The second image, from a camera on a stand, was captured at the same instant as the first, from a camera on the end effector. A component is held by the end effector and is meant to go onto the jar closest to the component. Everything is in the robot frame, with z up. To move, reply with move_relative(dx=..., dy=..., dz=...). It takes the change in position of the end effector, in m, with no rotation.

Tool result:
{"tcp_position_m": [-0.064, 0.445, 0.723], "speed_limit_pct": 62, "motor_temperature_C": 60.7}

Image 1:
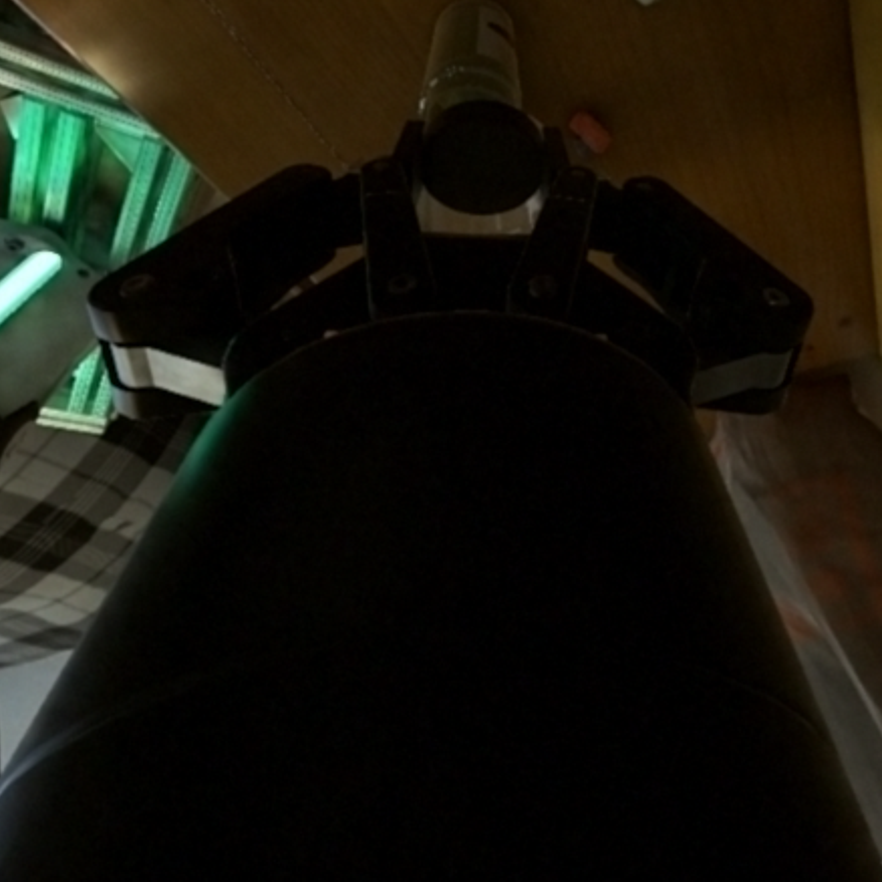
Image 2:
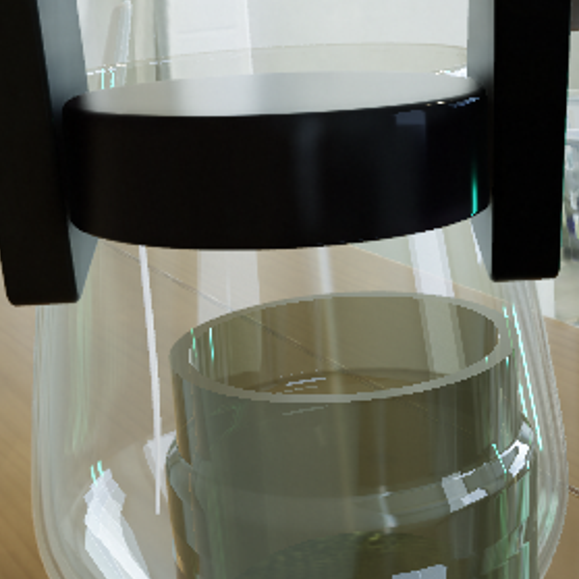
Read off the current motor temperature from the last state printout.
60.7 C
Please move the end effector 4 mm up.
move_relative(dx=0.000, dy=0.000, dz=0.004)
